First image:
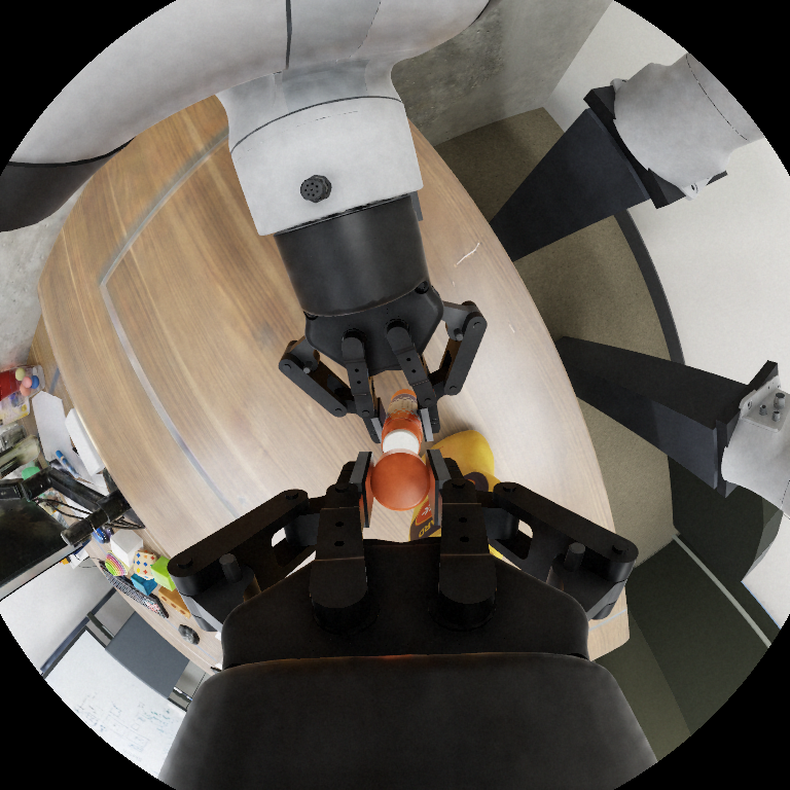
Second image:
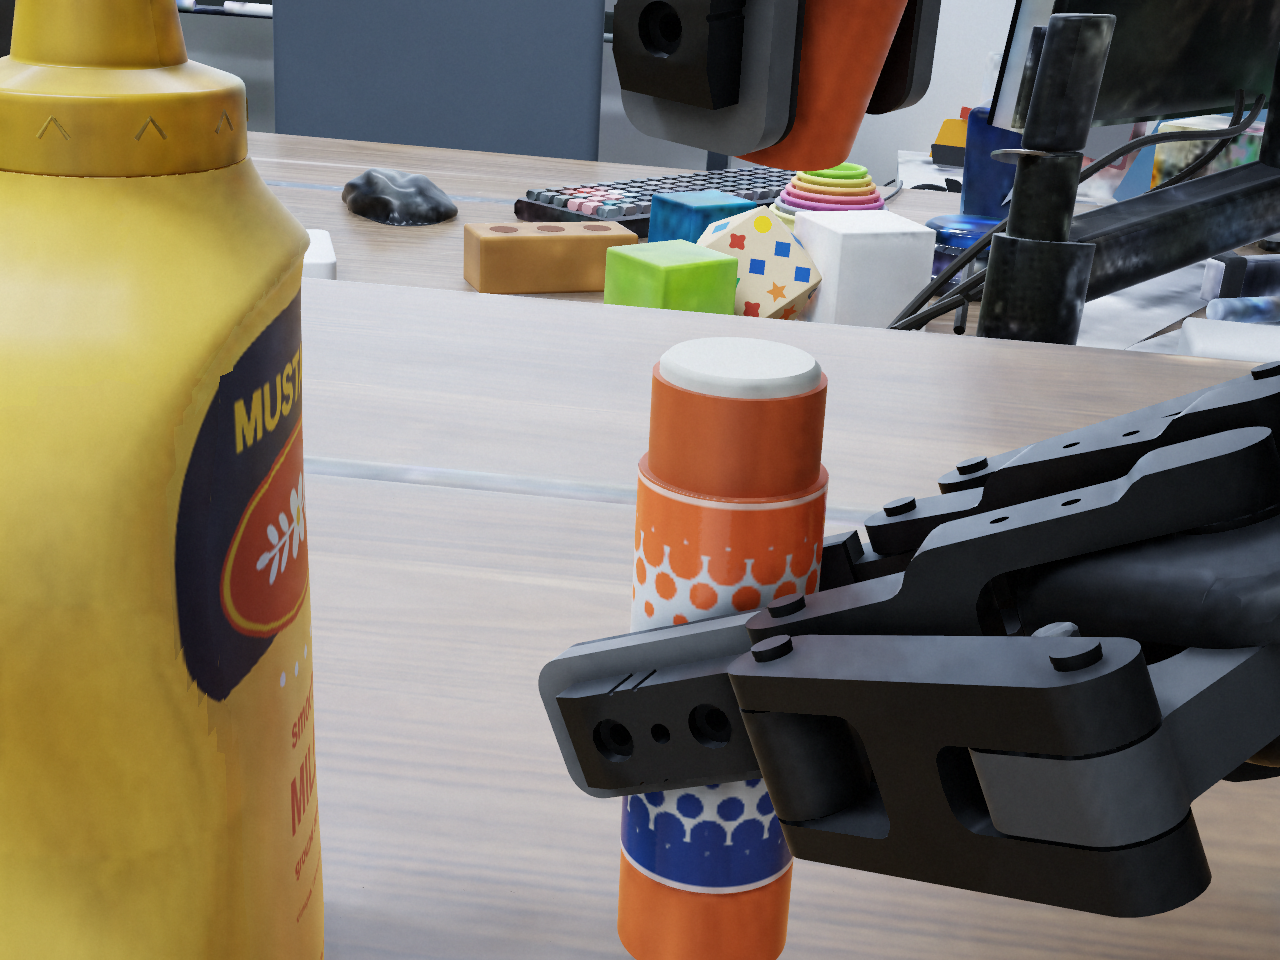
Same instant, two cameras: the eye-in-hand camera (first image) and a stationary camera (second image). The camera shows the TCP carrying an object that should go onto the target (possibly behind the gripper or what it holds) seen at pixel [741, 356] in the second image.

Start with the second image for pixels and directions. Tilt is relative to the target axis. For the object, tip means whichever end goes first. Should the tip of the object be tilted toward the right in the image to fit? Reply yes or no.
yes
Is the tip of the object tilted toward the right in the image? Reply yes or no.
no
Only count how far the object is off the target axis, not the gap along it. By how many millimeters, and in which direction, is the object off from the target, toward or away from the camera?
1.2 mm toward the camera
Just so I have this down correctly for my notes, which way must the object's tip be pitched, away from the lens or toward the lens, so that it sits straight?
Toward
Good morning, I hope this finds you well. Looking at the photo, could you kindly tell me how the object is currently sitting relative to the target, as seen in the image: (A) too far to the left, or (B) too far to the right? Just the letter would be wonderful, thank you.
A
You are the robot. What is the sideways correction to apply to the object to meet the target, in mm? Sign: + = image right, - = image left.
+1.0 mm
